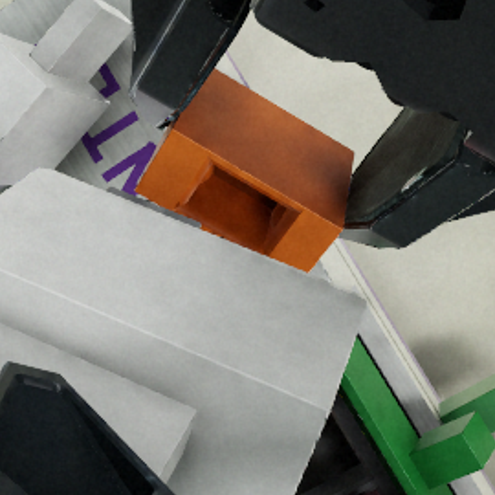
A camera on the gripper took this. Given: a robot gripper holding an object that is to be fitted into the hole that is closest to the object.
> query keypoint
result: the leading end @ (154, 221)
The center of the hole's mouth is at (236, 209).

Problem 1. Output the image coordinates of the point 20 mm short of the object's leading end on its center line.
(101, 278)
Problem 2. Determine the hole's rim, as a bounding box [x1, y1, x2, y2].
[179, 161, 295, 254]
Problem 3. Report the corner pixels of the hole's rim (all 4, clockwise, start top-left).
(208, 161), (295, 211), (263, 254), (179, 206)
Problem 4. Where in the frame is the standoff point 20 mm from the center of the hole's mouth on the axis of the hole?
(214, 278)
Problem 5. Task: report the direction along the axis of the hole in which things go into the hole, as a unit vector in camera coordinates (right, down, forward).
[0.23, -0.53, 0.81]
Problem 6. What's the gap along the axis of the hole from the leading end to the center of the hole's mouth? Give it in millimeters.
22 mm
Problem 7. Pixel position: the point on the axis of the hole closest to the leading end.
(211, 288)
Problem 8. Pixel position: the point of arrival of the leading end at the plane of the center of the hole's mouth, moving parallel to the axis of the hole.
(187, 148)
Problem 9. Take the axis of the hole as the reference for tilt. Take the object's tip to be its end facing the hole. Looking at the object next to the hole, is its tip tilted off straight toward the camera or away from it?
Its tip is tilted off away from the camera.
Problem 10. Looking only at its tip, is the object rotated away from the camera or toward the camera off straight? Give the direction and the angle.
Away from the camera, 8°
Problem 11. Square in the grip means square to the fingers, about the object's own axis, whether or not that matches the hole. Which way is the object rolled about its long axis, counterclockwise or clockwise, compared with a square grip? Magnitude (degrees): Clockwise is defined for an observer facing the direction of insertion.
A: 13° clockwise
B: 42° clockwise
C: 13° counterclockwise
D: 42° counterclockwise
C
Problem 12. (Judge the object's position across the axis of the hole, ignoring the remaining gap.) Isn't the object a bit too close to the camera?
Yes
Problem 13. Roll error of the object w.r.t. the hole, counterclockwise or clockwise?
Counterclockwise
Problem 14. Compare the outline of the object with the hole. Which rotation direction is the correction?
Clockwise
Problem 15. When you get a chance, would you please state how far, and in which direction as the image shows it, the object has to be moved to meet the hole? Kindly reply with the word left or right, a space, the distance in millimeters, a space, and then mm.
right 11 mm
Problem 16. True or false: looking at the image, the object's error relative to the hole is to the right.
False
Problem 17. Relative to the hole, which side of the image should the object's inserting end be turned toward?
Left
